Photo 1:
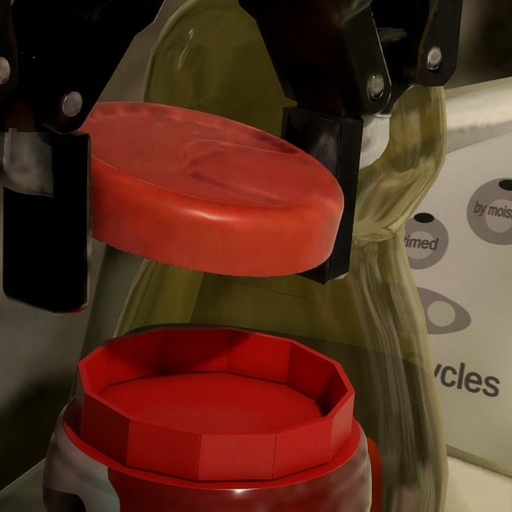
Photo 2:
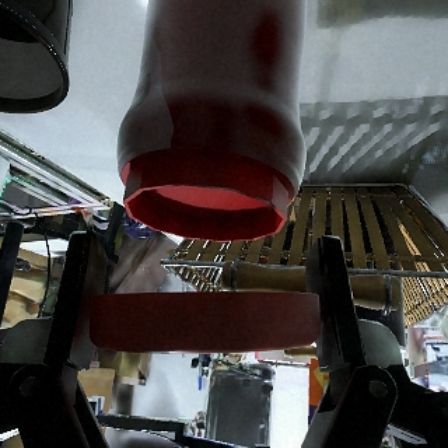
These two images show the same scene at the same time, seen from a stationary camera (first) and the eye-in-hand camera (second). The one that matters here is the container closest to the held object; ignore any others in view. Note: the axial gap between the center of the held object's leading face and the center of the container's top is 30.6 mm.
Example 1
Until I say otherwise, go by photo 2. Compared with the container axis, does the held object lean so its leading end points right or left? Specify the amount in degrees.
6.1° left

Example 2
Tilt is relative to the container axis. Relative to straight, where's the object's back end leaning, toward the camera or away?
It's leaning away from the camera.

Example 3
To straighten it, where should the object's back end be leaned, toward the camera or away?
It should be leaned toward the camera.

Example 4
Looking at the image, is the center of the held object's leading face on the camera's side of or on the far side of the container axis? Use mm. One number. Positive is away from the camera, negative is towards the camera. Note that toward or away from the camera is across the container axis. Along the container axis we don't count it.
-18

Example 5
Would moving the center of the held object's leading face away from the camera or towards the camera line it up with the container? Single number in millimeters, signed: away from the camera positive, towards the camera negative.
18

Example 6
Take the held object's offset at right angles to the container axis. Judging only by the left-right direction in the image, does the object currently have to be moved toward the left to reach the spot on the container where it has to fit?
Yes

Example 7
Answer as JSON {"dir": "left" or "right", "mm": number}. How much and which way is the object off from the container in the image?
{"dir": "right", "mm": 3}
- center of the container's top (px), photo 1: (216, 376)
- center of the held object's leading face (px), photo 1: (184, 212)
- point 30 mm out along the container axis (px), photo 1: (226, 243)
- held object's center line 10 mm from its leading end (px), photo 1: (195, 169)
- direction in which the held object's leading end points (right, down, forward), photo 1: [-0.27, 0.91, 0.31]
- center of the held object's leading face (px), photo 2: (206, 295)
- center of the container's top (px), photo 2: (204, 218)
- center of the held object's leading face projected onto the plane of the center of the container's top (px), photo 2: (216, 200)
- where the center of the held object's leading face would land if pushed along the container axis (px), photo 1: (175, 345)

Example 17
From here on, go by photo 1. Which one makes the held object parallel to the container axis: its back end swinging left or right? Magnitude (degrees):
9.6° left

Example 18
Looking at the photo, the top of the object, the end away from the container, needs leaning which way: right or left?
left
